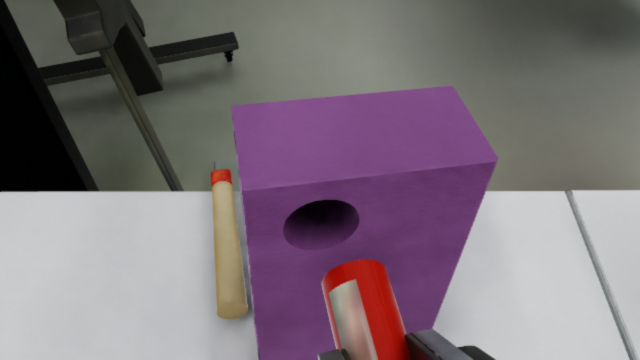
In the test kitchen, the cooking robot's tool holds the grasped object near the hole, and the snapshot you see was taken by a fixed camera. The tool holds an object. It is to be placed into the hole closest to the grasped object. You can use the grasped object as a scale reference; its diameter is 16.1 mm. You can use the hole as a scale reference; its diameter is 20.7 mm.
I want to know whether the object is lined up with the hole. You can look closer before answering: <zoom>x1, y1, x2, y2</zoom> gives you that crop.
<zoom>230, 100, 490, 360</zoom>
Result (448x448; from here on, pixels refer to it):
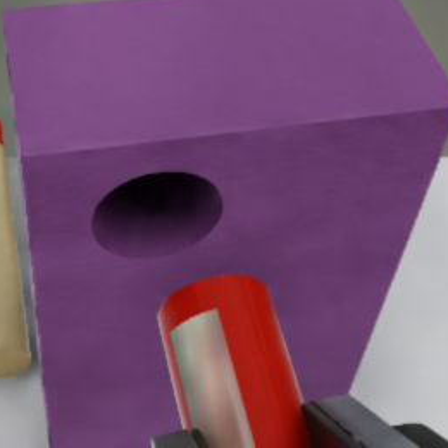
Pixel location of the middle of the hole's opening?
[157, 217]
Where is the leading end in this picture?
[212, 304]
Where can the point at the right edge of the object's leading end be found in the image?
[267, 289]
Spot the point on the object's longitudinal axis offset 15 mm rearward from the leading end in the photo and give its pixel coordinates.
[240, 403]
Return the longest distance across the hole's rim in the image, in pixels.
134 px
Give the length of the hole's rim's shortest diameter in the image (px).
83 px
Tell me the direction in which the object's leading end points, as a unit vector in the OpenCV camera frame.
[-0.20, -0.76, 0.62]
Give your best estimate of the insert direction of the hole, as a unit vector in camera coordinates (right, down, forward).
[-0.20, -0.71, 0.68]
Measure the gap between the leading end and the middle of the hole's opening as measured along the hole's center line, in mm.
17.1 mm
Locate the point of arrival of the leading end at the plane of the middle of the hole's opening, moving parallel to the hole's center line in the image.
[186, 212]
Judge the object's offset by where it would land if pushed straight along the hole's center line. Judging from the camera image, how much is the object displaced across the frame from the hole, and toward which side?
4.5 mm toward the right
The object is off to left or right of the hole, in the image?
Right
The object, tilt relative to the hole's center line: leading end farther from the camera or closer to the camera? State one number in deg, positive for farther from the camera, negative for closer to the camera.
-4.3
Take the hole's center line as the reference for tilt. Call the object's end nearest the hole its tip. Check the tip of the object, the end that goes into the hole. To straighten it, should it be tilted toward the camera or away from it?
Away from it
